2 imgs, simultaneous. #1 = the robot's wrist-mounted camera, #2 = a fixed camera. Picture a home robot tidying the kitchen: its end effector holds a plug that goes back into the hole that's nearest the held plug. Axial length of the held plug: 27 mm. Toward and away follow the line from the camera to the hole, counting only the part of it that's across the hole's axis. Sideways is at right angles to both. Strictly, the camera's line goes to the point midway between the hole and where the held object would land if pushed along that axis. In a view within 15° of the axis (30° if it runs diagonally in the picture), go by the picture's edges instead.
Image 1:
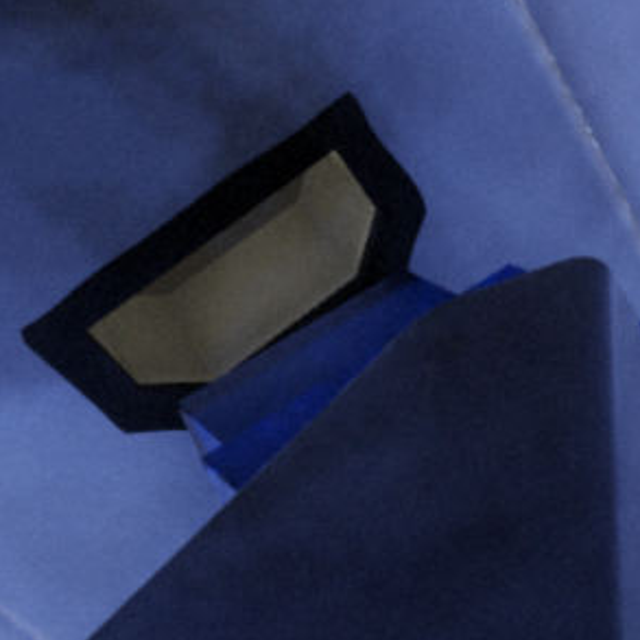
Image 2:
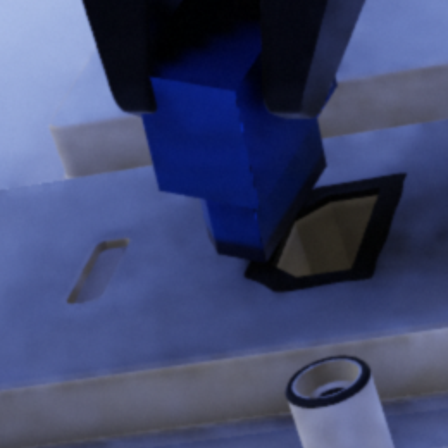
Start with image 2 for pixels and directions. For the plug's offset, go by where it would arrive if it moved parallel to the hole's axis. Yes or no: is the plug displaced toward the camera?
No

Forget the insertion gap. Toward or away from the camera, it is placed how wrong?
Too far away from the camera

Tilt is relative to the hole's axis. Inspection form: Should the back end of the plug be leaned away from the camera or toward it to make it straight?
The back end should be leaned 16° away from the camera.

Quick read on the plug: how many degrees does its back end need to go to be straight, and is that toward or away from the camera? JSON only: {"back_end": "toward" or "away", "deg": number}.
{"back_end": "away", "deg": 16}

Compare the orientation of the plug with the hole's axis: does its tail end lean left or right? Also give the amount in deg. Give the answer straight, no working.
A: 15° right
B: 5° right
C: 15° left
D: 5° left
B

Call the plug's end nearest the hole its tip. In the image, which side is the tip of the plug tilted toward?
Left

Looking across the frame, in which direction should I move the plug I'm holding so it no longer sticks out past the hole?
To the right.

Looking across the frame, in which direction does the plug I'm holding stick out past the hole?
To the left.
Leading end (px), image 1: [315, 384]
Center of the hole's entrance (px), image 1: [248, 288]
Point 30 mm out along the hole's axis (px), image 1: [461, 615]
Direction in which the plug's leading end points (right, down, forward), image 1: [-0.58, -0.18, 0.79]
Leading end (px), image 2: [265, 207]
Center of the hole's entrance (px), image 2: [327, 232]
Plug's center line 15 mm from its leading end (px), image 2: [243, 105]
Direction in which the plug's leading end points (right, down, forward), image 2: [0.09, 0.73, 0.68]
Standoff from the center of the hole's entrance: 4 mm
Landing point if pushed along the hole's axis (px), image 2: [275, 238]
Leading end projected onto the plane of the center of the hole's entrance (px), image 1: [293, 349]
